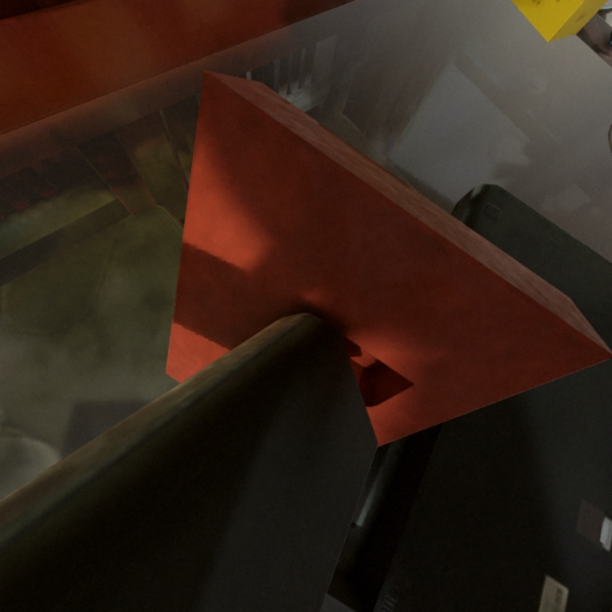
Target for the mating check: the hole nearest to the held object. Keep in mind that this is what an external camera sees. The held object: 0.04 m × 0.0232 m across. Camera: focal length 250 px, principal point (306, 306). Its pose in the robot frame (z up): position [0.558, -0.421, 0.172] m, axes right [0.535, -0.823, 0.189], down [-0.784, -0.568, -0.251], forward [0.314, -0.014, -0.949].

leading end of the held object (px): (319, 379)
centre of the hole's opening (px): (333, 363)
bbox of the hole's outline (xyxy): [274, 315, 412, 406]
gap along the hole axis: 9.2 mm
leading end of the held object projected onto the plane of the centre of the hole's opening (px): (329, 356)
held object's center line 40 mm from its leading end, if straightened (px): (238, 570)
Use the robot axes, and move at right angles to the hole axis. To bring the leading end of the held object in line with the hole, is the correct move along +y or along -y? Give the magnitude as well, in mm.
-y, 2.5 mm
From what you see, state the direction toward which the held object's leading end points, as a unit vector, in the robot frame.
[0.78, -0.23, -0.58]
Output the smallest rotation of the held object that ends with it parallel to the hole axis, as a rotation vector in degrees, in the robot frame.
[7, -6, 12]
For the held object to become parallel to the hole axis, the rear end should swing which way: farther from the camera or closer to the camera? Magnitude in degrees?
farther, 10°
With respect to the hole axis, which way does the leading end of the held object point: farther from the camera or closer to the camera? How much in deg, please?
farther, 10°
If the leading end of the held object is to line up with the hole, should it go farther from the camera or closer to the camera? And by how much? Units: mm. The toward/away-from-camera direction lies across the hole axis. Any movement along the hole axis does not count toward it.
farther, 2.1 mm
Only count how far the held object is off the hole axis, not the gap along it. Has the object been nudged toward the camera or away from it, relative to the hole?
Toward it
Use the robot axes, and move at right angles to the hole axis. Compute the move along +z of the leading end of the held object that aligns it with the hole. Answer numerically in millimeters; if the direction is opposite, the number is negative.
-1.3
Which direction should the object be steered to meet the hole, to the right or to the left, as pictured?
It should be steered to the right.
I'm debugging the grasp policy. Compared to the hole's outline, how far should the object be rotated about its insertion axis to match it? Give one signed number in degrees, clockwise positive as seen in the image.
-34°
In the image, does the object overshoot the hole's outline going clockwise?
Yes.
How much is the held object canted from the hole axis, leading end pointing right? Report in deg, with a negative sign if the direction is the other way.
+11
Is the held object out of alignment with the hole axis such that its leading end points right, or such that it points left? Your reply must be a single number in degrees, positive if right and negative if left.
+11
